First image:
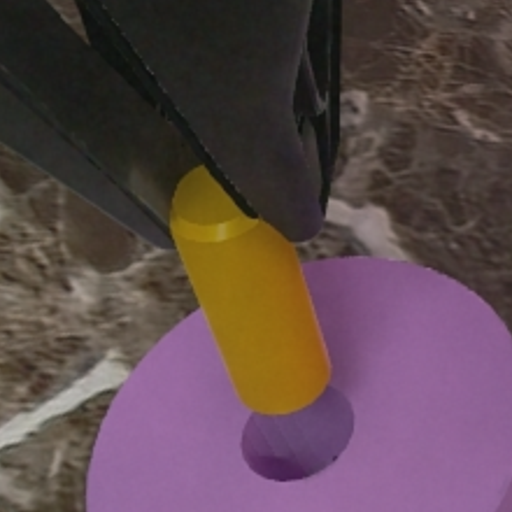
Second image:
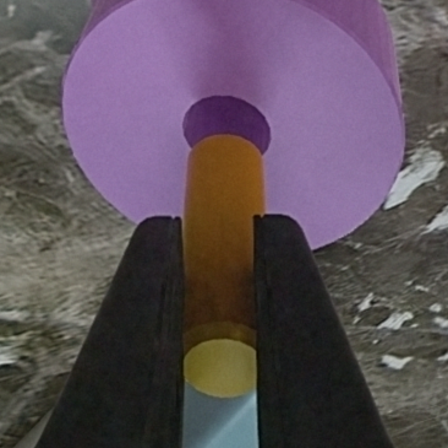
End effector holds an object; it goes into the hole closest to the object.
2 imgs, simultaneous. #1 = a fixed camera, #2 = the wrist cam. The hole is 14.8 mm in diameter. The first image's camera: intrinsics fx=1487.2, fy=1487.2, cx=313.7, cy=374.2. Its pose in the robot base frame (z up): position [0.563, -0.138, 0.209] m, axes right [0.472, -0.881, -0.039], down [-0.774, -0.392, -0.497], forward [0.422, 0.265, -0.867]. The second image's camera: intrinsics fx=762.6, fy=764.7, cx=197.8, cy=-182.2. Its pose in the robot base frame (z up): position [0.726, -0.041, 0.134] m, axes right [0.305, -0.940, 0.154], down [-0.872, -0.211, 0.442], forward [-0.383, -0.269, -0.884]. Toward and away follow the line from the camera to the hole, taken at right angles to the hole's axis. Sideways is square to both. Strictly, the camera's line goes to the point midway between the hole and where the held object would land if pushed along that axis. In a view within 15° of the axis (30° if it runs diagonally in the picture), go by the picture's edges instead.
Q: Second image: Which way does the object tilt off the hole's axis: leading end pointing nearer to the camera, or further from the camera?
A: Further
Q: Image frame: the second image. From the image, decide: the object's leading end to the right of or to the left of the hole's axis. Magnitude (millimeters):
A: Right, 1 mm
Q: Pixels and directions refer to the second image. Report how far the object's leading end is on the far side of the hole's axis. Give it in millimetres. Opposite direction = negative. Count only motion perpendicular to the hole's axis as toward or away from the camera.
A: -2
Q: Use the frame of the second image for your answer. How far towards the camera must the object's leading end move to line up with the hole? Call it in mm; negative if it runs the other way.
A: -2
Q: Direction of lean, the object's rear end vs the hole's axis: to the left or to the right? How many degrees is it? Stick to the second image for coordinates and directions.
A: Right, 7°
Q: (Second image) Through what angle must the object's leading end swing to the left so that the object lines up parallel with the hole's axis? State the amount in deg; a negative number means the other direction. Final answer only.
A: -7
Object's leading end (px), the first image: (284, 380)
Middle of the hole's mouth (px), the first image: (297, 430)
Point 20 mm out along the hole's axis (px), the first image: (238, 330)
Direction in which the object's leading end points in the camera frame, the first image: [0.20, 0.61, 0.76]
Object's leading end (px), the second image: (225, 159)
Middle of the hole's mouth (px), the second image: (226, 131)
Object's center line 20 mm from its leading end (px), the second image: (224, 275)
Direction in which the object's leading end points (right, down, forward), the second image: [0.04, -0.33, 0.94]
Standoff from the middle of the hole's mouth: 8 mm
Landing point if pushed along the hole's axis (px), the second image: (231, 123)
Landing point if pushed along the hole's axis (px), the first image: (305, 418)
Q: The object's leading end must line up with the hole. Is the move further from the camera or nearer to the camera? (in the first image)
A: Nearer
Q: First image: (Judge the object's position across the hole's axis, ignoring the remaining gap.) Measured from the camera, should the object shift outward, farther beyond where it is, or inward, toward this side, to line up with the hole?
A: Inward
